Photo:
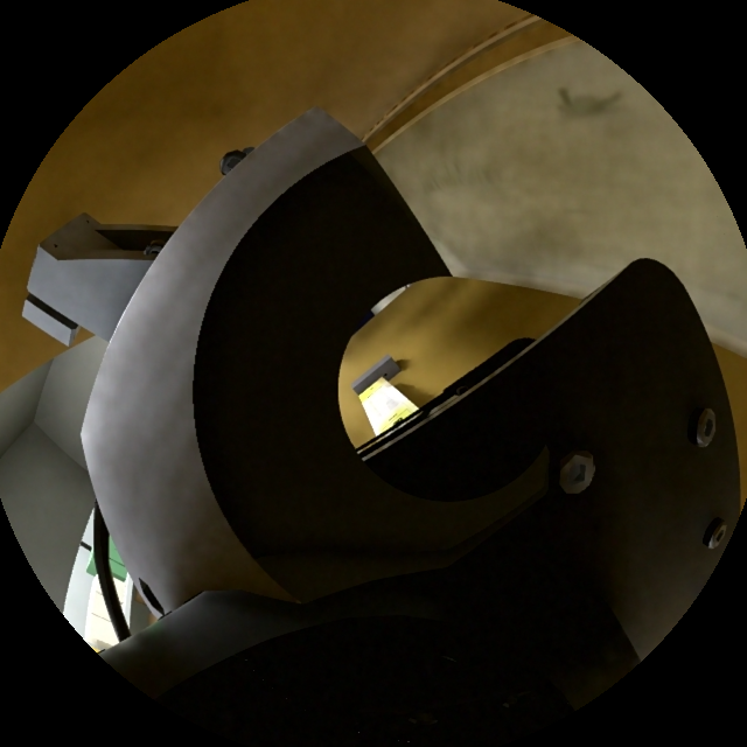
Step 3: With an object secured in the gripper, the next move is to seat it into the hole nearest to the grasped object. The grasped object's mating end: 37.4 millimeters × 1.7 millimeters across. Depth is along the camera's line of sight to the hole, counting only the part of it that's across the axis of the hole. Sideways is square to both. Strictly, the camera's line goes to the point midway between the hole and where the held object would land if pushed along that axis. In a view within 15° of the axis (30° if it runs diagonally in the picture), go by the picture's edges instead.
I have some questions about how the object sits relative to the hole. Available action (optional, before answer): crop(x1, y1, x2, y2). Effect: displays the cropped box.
crop(300, 340, 420, 460)
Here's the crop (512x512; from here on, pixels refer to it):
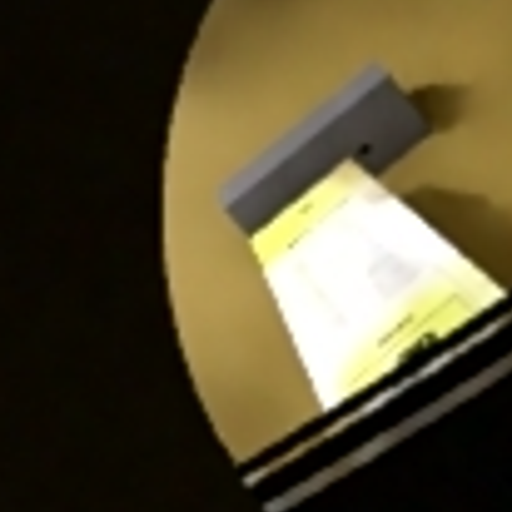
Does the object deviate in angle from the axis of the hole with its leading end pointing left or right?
Left
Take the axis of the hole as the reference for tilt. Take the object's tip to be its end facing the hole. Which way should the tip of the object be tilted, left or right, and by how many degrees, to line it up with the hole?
Right, 3 degrees
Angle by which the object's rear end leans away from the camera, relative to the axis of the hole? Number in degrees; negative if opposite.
-5
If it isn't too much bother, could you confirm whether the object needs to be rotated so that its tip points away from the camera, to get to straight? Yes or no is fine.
No
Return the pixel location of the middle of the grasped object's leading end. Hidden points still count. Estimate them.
(301, 201)
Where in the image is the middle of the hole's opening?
(320, 185)
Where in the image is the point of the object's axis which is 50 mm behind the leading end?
(328, 238)
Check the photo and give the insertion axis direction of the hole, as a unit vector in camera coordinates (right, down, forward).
[-0.14, -0.23, 0.96]
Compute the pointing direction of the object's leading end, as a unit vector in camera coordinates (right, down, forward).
[-0.14, -0.14, 0.98]
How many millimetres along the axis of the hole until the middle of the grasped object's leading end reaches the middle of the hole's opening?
Unclear at this size: roughly 6 to 42 mm. A closer look would help.
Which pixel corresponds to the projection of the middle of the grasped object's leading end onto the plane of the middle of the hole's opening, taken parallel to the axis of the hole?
(296, 189)
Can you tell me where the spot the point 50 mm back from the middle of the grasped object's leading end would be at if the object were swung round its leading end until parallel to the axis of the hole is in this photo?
(326, 256)
